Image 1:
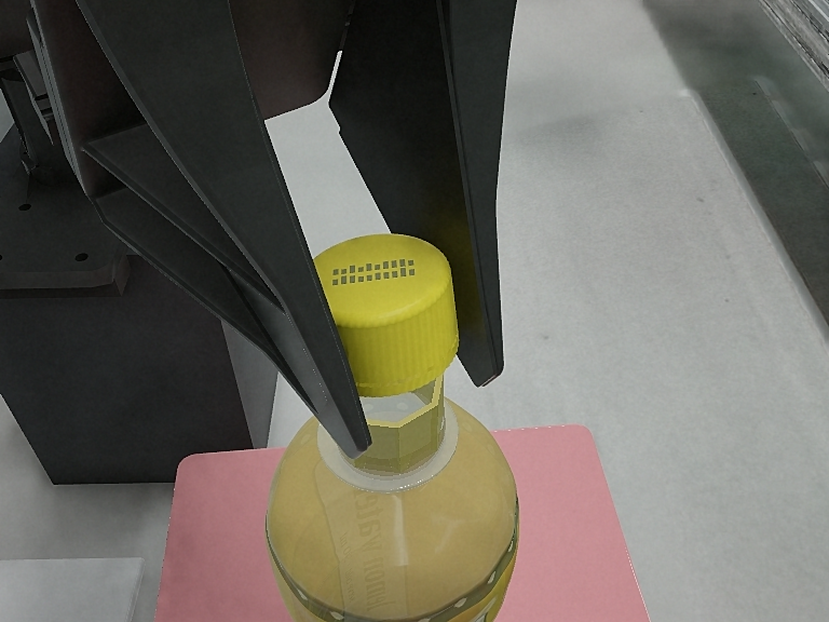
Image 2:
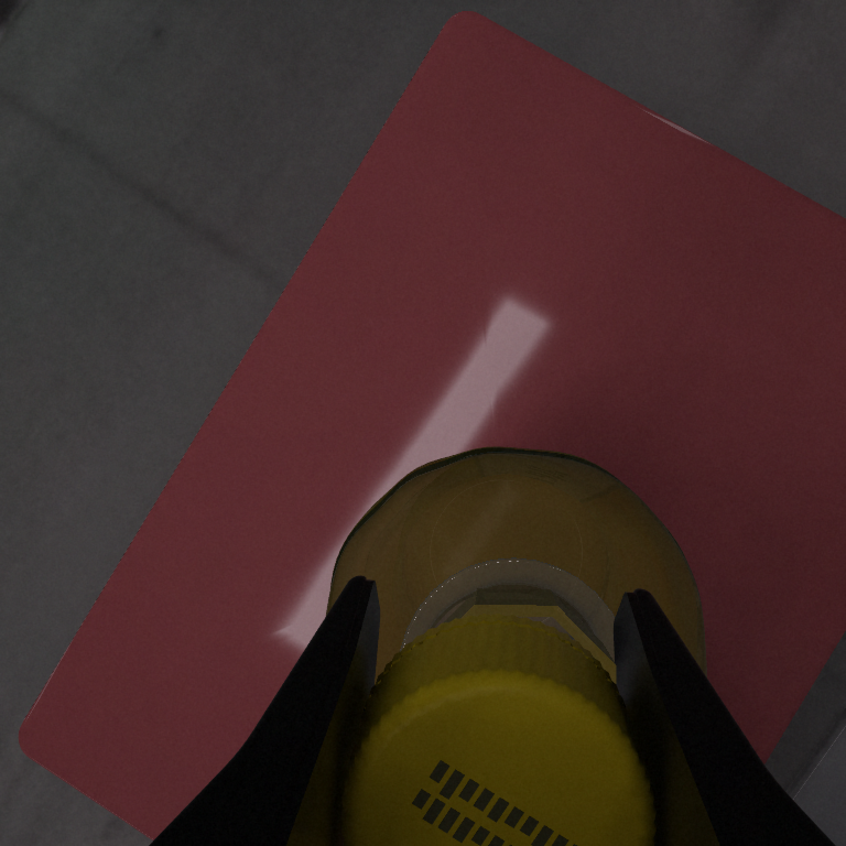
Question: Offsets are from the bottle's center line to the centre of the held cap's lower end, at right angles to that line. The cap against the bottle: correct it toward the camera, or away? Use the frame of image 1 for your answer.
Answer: toward the camera

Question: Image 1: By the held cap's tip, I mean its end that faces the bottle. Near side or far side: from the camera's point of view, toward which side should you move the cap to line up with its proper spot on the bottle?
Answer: Near side

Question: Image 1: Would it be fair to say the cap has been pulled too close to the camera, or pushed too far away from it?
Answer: pushed

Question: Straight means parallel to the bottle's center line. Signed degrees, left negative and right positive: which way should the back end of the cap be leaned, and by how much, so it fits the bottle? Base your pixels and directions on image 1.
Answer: +5°

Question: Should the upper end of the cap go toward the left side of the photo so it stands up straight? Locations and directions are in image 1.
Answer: No

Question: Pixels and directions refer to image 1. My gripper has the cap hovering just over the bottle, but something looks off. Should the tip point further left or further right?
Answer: Further left.

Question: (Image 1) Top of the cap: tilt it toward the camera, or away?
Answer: Toward

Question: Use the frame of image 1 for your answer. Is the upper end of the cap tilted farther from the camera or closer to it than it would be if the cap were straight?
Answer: farther
